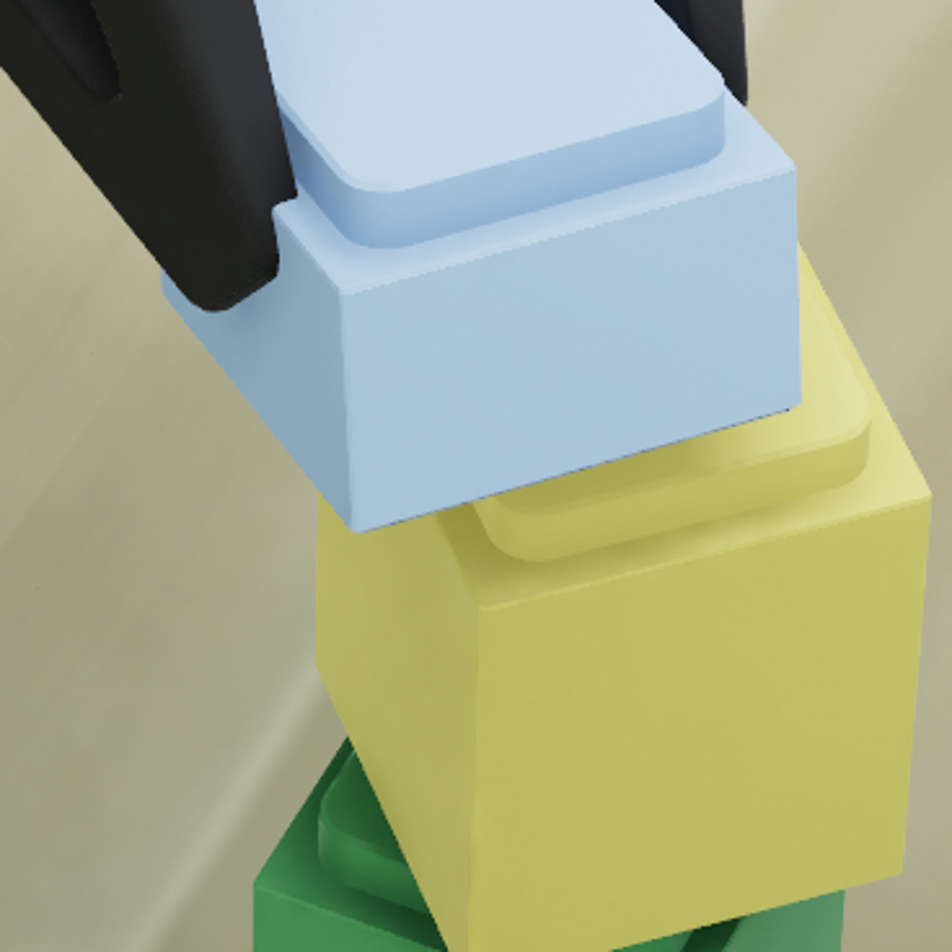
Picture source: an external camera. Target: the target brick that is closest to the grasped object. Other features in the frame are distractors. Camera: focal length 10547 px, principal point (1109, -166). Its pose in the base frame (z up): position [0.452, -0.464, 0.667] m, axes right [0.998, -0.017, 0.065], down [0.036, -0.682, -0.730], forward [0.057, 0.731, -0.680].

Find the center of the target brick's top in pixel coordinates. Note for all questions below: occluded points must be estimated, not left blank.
(628, 336)
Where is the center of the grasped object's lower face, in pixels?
(479, 356)
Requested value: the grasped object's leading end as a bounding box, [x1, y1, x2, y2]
[159, 178, 805, 544]
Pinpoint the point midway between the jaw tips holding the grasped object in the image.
(479, 221)
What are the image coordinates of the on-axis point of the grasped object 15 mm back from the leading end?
(470, 162)
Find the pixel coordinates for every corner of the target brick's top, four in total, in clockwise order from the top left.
(369, 246), (744, 156), (889, 428), (506, 523)
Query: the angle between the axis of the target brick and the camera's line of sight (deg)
44.3
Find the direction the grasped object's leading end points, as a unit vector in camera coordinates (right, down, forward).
[0.01, 0.86, 0.51]
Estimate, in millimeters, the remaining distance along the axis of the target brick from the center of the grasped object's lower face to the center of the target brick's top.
5.4 mm
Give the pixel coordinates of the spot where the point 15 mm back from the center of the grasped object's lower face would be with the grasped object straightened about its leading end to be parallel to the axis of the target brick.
(485, 193)
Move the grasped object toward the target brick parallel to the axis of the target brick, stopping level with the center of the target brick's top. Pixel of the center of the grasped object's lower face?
(477, 413)
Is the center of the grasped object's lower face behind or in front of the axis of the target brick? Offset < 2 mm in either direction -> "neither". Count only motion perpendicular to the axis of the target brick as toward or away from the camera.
in front
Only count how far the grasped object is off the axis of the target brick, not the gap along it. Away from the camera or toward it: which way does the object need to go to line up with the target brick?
away
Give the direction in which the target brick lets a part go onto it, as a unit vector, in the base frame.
[0.00, 0.00, -1.00]
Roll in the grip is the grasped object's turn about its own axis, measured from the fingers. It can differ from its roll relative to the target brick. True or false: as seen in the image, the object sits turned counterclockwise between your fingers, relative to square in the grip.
False
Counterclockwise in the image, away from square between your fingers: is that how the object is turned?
No
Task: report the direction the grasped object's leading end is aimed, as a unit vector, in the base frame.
[0.07, -0.21, -0.98]
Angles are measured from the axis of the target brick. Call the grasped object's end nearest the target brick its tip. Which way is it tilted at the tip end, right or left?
right
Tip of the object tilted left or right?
Right
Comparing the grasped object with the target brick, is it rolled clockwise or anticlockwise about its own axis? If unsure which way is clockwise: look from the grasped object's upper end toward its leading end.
anticlockwise
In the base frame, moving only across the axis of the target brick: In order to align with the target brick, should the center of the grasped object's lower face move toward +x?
yes
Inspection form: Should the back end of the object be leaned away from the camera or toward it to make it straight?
The back end should be leaned 12.2° toward the camera.
